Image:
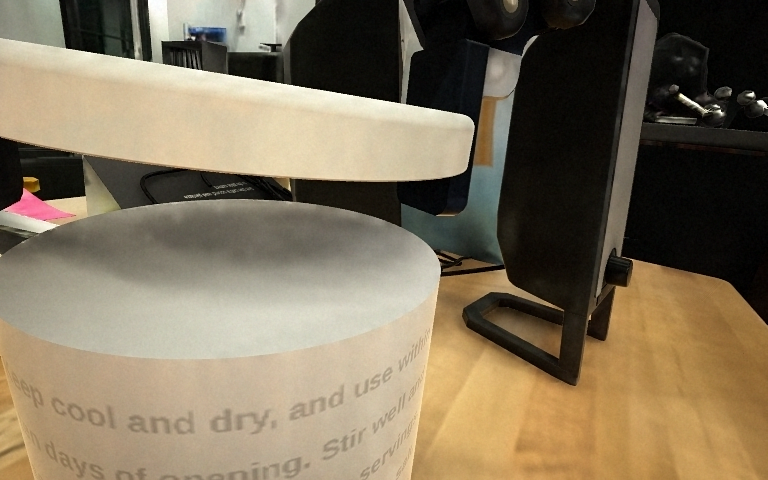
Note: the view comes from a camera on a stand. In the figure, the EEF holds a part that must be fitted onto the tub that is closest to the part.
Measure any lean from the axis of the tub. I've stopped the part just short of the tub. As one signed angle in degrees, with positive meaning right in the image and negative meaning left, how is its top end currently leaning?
2°
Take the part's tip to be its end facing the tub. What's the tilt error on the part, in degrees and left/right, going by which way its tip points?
2° left
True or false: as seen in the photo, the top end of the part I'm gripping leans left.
False
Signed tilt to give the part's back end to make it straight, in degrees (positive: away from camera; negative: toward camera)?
+2°
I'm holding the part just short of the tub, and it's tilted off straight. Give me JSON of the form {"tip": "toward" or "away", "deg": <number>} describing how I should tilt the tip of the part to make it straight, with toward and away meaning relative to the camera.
{"tip": "toward", "deg": 2}
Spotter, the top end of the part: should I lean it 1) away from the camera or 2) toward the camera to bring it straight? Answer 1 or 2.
1
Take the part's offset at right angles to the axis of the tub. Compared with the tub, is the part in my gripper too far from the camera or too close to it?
It's too far from the camera.
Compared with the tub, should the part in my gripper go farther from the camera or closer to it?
It should go closer to the camera.
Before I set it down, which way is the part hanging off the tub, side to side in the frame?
Right
